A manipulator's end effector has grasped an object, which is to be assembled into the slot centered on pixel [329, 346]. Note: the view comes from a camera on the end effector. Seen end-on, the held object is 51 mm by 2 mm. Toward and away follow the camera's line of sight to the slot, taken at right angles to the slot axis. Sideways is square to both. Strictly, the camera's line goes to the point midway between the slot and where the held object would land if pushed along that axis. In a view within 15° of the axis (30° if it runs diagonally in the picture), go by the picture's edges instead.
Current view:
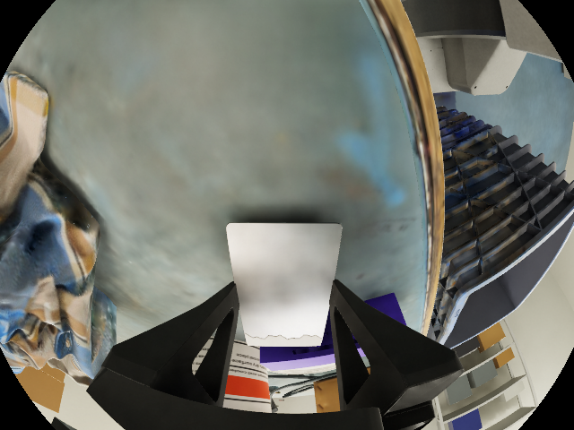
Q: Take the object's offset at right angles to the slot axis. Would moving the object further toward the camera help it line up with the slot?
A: Yes

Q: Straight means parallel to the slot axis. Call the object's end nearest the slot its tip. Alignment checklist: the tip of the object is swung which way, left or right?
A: left

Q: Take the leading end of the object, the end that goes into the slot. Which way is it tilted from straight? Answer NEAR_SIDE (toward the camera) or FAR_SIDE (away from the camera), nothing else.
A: NEAR_SIDE

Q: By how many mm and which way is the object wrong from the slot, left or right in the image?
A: 26.6 mm left

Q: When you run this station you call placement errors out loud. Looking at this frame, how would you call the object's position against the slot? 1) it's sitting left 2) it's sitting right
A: 1

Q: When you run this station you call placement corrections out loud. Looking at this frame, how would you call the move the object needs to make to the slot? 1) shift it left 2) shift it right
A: 2
